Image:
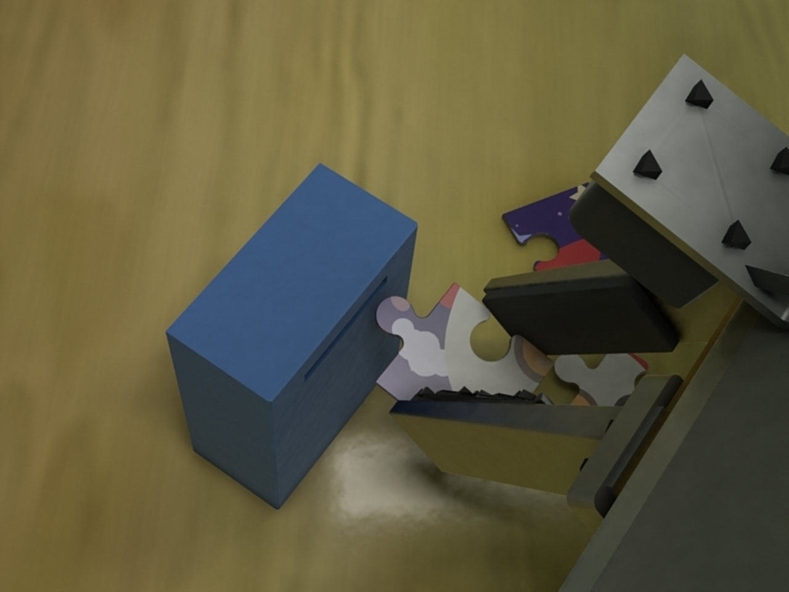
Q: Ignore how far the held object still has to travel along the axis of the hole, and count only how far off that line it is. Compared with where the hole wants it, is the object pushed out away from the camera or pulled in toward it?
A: Pushed out
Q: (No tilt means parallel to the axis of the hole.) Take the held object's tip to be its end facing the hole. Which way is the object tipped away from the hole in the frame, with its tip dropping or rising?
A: rising
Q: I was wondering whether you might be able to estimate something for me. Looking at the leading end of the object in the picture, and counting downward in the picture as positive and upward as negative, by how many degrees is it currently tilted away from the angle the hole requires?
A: -5.9°
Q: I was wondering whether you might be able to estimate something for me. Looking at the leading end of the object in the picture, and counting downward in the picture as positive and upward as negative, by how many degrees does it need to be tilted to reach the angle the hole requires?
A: +5.9°
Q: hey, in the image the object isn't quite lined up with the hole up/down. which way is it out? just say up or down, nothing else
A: up
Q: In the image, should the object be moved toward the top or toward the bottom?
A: Bottom
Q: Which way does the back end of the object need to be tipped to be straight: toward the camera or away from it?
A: The back end needs to be tipped toward the camera.
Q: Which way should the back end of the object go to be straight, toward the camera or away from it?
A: Toward the camera, by 12.4°.
